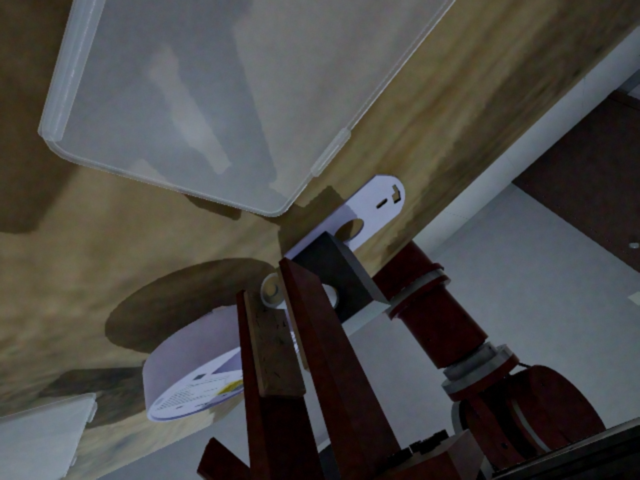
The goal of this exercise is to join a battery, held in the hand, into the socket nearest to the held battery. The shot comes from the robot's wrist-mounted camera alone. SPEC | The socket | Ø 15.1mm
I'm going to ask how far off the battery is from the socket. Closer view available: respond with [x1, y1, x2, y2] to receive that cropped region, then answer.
[260, 250, 360, 350]
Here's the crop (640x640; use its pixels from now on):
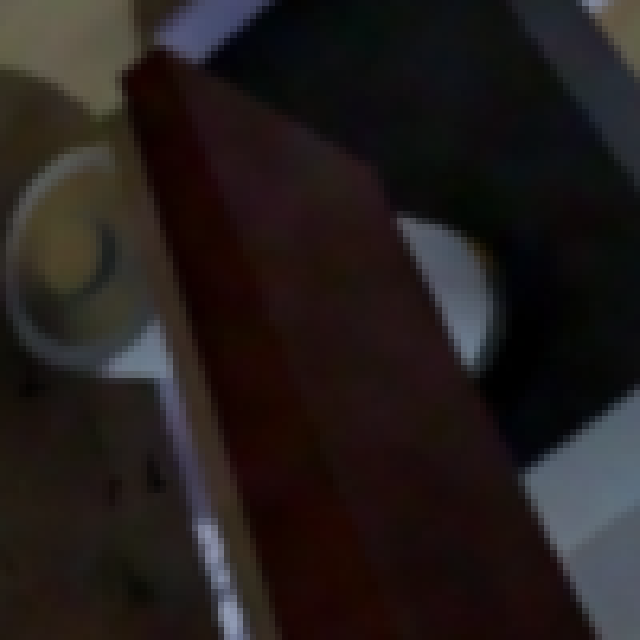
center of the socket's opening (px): (455, 347)
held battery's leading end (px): (436, 309)
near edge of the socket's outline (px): (533, 362)
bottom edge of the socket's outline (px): (440, 434)
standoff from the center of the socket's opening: 4.5 mm
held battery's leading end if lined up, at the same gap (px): (434, 343)
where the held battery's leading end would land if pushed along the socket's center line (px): (457, 314)
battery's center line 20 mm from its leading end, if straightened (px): (324, 285)
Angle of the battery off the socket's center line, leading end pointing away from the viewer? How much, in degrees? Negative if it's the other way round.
-1
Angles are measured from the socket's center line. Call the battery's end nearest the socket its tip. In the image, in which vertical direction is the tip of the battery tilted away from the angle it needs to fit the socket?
Up
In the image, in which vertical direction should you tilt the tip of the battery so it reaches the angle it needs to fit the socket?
Down
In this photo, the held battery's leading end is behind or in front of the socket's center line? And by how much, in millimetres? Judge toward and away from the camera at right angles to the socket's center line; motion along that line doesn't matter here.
0.4 mm behind
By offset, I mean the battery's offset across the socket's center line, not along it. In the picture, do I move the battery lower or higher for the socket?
Move it lower in the picture.
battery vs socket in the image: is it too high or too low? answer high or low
high
